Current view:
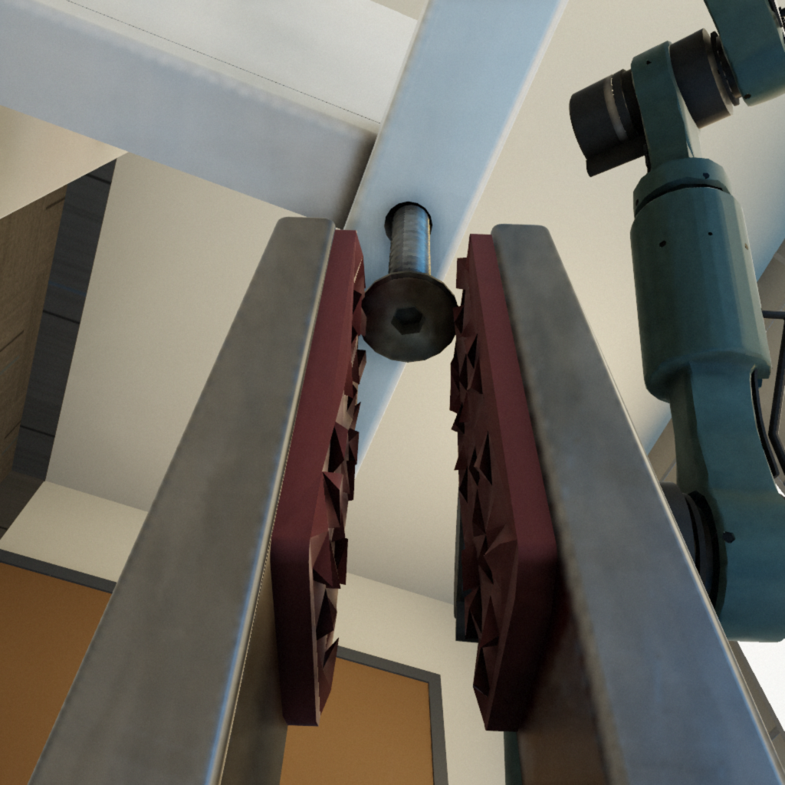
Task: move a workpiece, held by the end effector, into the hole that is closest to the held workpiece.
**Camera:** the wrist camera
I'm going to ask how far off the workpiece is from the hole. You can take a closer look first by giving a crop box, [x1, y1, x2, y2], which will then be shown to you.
[260, 110, 490, 340]
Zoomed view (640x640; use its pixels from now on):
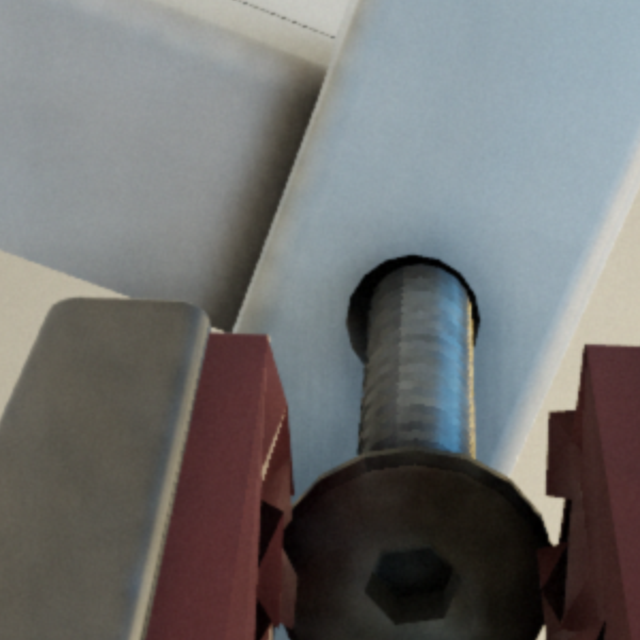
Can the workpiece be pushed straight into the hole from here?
Not yet. Tilt the workpiece's rear end 6° nearer to the camera, pivoting on its leading end. Shift the workpiece 1.5 mm further from the camera. Then guide it straight in.
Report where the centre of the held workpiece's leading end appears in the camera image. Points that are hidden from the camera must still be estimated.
(419, 309)
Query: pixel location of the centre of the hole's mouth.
(412, 321)
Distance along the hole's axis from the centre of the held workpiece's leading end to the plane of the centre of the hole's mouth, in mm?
3.2 mm
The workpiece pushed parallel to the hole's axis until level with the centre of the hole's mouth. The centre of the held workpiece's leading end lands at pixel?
(419, 290)
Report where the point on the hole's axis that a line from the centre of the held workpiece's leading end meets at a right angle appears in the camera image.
(413, 340)
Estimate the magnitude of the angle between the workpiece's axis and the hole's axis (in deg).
6°
